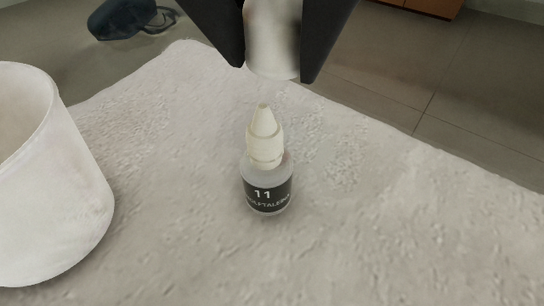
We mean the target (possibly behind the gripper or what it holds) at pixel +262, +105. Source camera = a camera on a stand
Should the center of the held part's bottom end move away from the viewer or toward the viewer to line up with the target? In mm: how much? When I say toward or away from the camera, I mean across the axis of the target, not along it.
Toward, 5.8 mm

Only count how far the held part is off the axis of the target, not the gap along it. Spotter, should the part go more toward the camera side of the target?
Yes

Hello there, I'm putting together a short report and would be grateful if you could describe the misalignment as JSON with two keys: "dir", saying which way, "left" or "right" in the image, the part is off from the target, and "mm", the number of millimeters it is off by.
{"dir": "right", "mm": 4.6}

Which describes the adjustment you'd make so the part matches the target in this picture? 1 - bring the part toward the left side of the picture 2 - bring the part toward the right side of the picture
1

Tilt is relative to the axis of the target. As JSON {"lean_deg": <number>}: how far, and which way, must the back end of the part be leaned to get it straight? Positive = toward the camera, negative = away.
{"lean_deg": -2}

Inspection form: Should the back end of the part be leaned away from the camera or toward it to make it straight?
The back end should be leaned 2° away from the camera.

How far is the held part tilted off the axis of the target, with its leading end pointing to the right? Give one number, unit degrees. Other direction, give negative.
0
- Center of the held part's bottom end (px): [278, 60]
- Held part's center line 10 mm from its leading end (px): [279, 26]
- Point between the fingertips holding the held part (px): [277, 61]
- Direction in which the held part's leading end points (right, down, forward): [0.00, 0.60, 0.80]
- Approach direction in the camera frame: [-0.01, 0.63, 0.77]
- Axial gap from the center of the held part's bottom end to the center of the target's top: 12.4 mm
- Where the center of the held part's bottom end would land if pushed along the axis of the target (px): [277, 94]
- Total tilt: 2°
